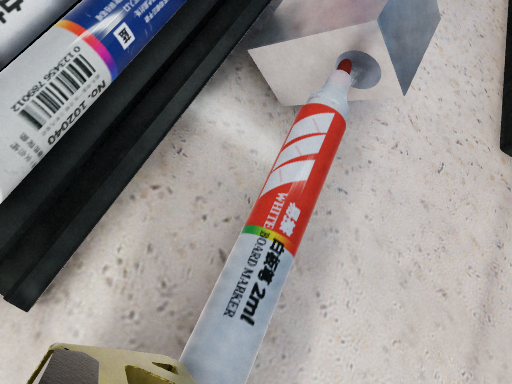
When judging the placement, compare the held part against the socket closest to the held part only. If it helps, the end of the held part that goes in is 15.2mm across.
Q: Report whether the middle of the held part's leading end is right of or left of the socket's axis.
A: Left

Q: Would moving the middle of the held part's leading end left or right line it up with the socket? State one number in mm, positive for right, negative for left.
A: 4.5

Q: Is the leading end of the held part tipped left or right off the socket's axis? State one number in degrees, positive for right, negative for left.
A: -5

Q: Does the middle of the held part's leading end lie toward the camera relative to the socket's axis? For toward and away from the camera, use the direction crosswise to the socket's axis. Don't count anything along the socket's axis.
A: Yes

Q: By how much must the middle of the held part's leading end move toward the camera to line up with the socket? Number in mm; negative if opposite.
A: -3.5

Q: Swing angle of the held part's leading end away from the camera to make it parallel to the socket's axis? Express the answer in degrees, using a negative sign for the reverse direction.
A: 0
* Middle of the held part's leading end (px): (348,60)
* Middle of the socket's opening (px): (357,70)
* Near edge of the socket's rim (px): (367,53)
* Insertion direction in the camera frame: [0.47, -0.79, 0.39]
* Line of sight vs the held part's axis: 44 degrees
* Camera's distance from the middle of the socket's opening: 14.0 cm
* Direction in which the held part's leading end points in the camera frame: [0.40, -0.83, 0.39]
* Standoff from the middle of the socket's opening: 1.5 mm
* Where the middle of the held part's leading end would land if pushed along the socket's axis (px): (349,57)
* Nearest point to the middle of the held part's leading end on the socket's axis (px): (356,73)
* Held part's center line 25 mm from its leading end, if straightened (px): (316,114)
